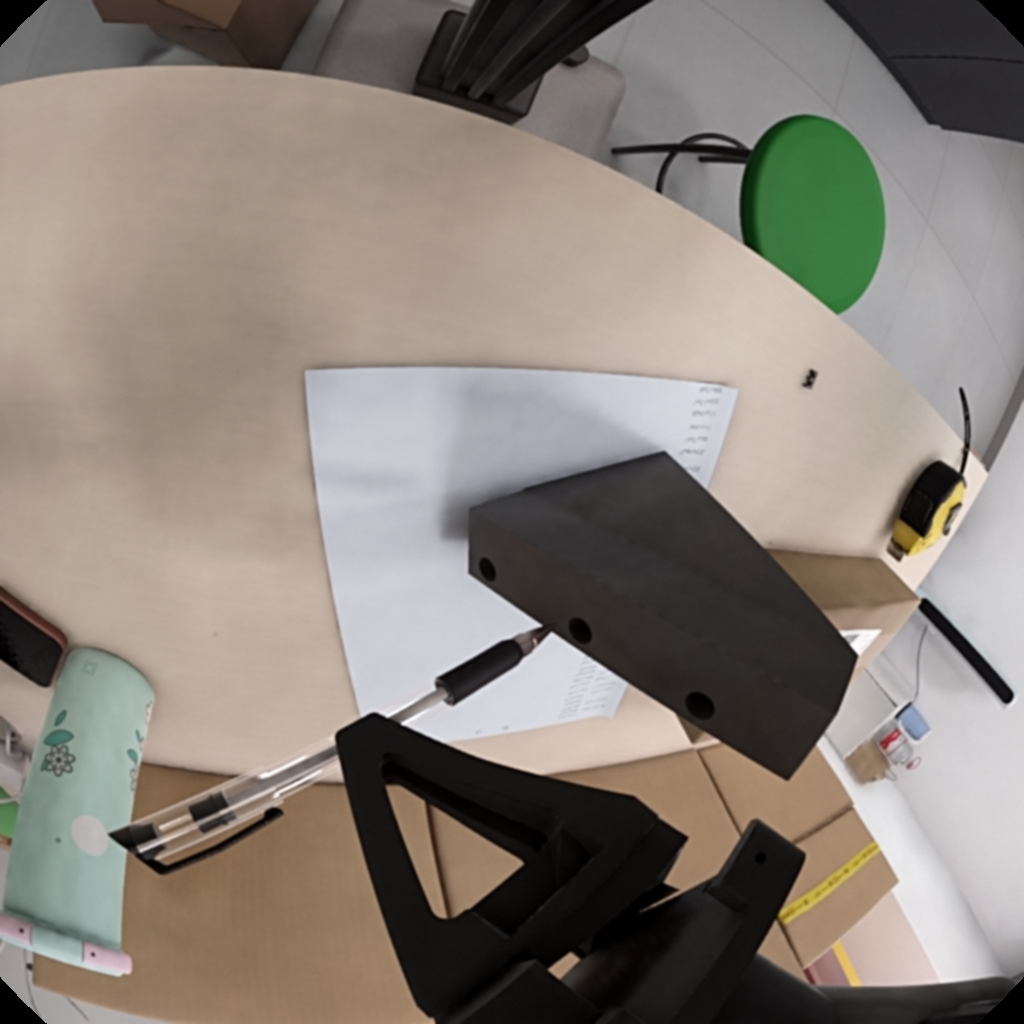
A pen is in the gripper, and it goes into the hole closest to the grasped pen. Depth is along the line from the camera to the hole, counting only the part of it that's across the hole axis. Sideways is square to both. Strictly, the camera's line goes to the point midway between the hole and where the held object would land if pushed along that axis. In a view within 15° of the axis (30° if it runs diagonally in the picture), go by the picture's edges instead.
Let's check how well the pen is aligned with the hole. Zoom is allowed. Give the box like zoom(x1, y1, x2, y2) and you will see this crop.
zoom(470, 540, 620, 690)
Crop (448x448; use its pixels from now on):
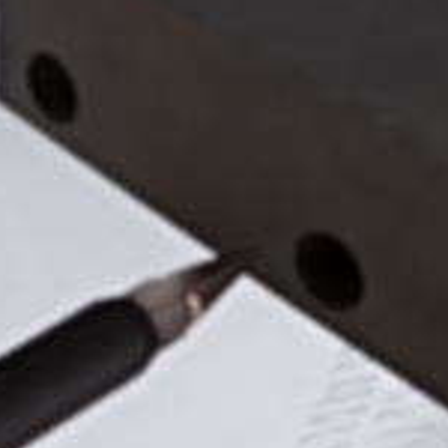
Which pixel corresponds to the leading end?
(259, 248)
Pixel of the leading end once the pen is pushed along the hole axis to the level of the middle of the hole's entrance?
(297, 225)
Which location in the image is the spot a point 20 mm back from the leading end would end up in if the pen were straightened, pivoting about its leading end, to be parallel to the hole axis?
(144, 317)
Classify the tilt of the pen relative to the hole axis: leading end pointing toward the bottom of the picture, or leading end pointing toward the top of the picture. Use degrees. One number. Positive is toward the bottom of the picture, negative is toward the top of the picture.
-1
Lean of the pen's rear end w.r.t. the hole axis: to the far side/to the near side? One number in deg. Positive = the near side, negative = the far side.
0
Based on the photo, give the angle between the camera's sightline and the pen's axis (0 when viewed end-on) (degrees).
51
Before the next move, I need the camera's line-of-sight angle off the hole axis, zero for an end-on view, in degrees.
50
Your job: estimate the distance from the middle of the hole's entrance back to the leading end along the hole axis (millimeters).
7
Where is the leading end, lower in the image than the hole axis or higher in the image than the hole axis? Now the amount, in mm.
7 mm higher
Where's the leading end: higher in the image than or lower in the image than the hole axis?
Higher
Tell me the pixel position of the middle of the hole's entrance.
(329, 271)
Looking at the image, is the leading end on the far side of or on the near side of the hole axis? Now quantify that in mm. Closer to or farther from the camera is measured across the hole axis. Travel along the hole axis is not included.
0 mm
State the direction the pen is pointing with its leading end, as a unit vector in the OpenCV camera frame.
[0.72, -0.28, 0.64]
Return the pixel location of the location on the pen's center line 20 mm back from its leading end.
(146, 320)
